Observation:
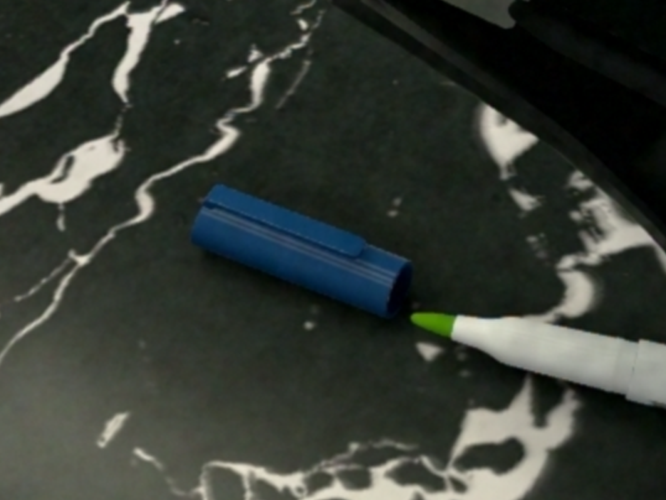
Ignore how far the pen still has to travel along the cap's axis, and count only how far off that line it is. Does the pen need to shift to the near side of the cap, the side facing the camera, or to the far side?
far

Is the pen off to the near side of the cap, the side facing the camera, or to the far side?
near

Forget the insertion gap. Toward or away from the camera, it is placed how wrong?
Too much toward the camera

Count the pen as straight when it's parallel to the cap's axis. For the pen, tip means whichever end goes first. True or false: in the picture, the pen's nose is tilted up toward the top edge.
False

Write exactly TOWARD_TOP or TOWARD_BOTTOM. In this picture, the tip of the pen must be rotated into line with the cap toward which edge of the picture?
TOWARD_TOP

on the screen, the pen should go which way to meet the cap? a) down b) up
b

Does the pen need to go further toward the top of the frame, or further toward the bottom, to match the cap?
Further toward the top

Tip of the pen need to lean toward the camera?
No

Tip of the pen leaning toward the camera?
Yes

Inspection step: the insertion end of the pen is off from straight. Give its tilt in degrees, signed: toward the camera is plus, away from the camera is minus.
5°
